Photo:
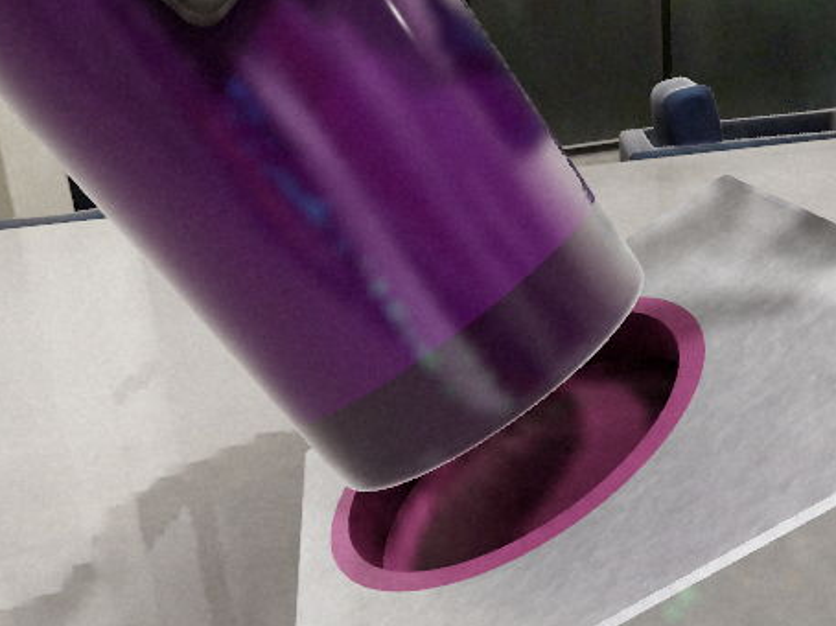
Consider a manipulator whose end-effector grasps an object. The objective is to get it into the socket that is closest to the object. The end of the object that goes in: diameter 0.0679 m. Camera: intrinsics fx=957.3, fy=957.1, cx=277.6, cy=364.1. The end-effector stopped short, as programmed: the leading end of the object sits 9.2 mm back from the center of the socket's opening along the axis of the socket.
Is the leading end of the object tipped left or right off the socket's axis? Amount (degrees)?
right, 0.9°
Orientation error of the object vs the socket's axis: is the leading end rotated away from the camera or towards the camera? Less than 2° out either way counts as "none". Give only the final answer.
towards
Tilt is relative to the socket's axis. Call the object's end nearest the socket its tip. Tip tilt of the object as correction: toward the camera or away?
As correction, the tip should be tilted 9.9° away from the camera.
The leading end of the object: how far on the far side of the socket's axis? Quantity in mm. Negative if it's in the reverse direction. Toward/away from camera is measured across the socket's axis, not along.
1
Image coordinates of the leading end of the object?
(489, 380)
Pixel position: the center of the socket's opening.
(499, 431)
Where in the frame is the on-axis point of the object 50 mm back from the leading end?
(325, 168)
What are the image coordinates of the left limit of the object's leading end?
(349, 484)
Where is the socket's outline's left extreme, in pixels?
(349, 537)
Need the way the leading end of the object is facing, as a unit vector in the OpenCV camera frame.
[0.62, 0.78, 0.08]
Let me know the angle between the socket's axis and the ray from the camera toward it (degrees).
64.1°
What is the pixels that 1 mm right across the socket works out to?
5.3
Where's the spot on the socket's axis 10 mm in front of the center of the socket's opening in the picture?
(470, 392)
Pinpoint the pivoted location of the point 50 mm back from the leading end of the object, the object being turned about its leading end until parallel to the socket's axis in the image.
(331, 166)
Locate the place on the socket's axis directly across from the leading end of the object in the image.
(472, 395)
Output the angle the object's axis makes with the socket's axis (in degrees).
9.9°
